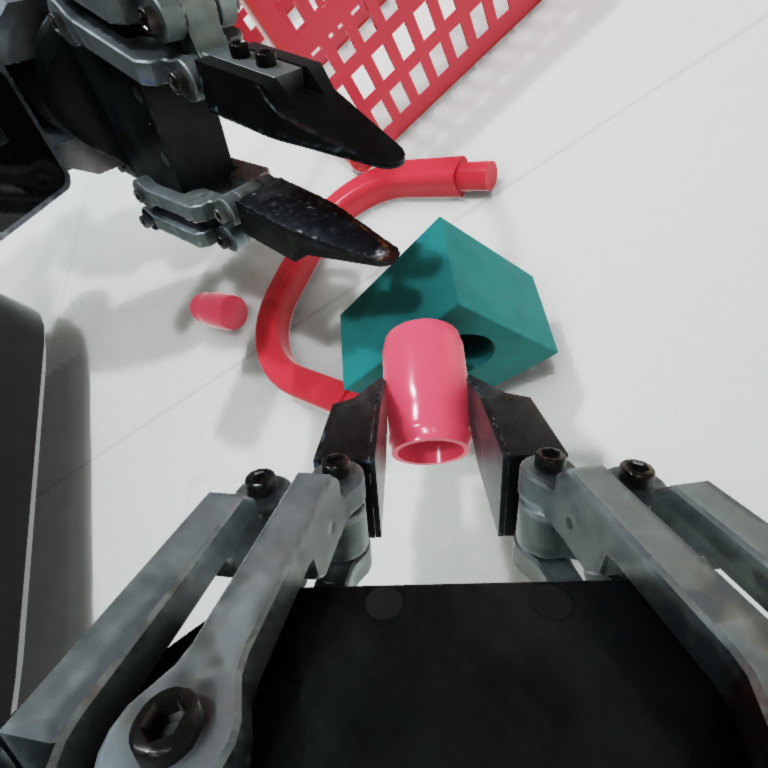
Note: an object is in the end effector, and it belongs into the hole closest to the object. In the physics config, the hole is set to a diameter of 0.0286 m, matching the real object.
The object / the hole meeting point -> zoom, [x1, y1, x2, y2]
[220, 230, 550, 560]
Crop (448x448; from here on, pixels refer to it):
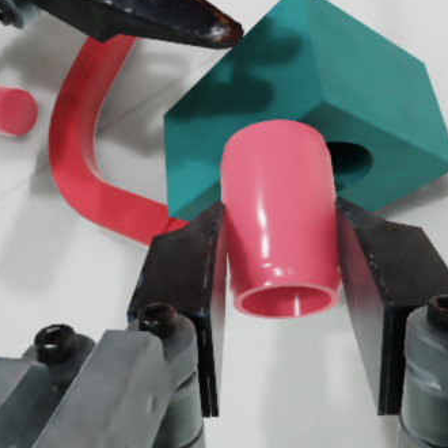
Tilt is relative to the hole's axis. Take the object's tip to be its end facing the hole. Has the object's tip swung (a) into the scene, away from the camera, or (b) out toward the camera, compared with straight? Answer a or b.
a
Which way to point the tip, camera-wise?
Toward the camera.
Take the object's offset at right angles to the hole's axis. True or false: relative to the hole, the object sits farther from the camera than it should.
False
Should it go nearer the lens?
No
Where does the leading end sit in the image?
[273, 146]
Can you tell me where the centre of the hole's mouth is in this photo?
[322, 170]
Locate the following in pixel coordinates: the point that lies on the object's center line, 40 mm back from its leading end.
[285, 293]
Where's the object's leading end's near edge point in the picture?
[266, 115]
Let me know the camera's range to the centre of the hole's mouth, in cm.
16.4 cm
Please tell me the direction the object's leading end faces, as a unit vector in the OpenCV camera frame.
[-0.02, -0.87, 0.48]
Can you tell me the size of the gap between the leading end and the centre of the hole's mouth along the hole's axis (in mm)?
2 mm
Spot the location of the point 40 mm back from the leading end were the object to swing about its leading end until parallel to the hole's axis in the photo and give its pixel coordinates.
[297, 294]
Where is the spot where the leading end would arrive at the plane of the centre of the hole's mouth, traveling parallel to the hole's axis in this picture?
[273, 141]
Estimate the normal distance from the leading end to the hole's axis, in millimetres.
23 mm
